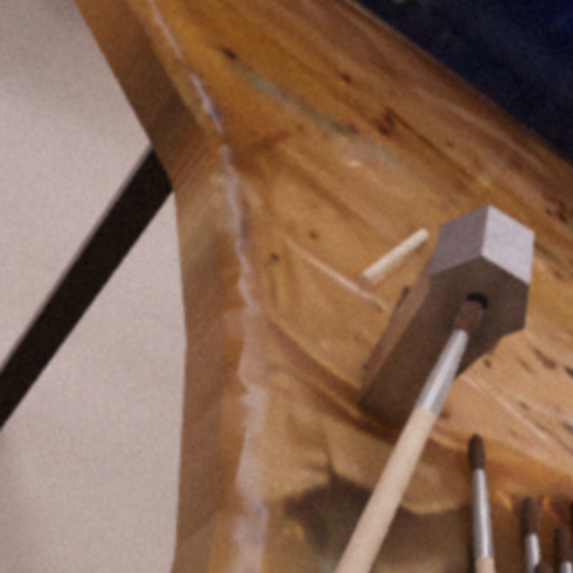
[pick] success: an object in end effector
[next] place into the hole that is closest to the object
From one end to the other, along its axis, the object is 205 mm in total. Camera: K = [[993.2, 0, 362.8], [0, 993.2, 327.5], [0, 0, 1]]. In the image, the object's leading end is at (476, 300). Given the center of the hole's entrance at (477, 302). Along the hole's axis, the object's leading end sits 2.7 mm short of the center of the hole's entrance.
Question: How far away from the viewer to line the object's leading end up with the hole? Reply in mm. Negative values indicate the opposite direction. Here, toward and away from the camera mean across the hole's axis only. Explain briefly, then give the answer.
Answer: Leading end at (476, 300), hole at (477, 302)
Gap along the axis ≈ 2.7 mm
Pushed straight in, it lands at (477, 295)
Its miss has a component of 6.7 px toward the viewer
Scale that way ≈ 2.81 px/mm
Offset = 6.7 / 2.81 = 2.4 mm
Answer: +2.4
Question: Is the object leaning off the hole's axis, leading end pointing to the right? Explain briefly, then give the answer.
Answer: Leading end at (476, 300)
50 mm back along its center line: (427, 408)
If it were straight, that would be at (458, 415)
The difference has a component of 32.1 px to the left
At about 4.01 px/mm, that's 32.1 / 4.01 = 8.0 mm
Its tail end leans asin(8.0 / 50) = 9° that way, so its leading end points to the right
Answer: yes
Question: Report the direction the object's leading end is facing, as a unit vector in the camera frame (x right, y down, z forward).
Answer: [0.33, -0.56, 0.76]
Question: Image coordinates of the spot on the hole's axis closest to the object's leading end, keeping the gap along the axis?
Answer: (476, 307)
